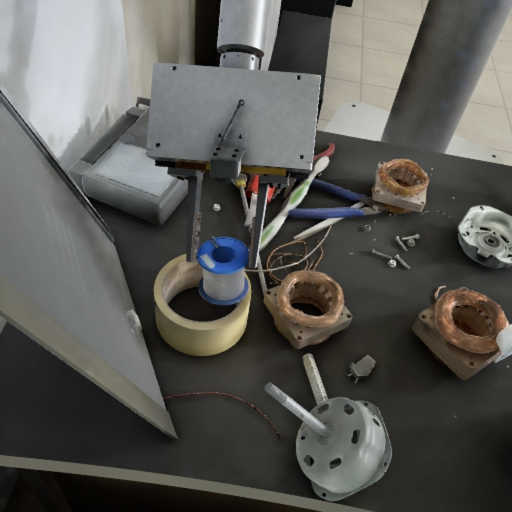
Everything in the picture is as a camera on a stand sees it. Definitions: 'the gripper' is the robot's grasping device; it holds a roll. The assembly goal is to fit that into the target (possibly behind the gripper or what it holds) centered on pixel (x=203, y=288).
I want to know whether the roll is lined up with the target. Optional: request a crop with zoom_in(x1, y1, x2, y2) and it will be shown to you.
zoom_in(110, 180, 340, 410)
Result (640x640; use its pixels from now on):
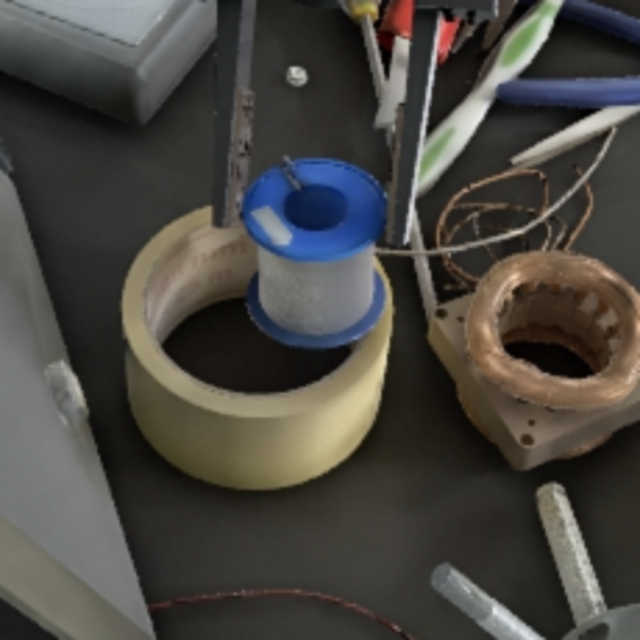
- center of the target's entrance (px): (258, 301)
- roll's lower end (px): (316, 297)
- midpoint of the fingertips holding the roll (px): (312, 230)
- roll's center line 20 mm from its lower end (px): (316, 257)
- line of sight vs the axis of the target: 36.9°
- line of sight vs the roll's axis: 43.8°
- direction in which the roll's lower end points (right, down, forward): [-0.03, 0.73, 0.68]
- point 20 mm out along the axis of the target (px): (260, 267)
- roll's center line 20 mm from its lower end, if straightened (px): (319, 262)
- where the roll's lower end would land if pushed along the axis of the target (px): (315, 310)
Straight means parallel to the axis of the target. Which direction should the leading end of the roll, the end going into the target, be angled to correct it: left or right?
left
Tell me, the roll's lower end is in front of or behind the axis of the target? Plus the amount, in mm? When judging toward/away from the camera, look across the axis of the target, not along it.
2.0 mm in front
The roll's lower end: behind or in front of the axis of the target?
in front
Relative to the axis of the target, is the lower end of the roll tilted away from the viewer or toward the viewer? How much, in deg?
6.5° toward
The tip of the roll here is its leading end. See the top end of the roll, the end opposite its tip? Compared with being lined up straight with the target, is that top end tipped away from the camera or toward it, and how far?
Away from the camera, 6.5 degrees.
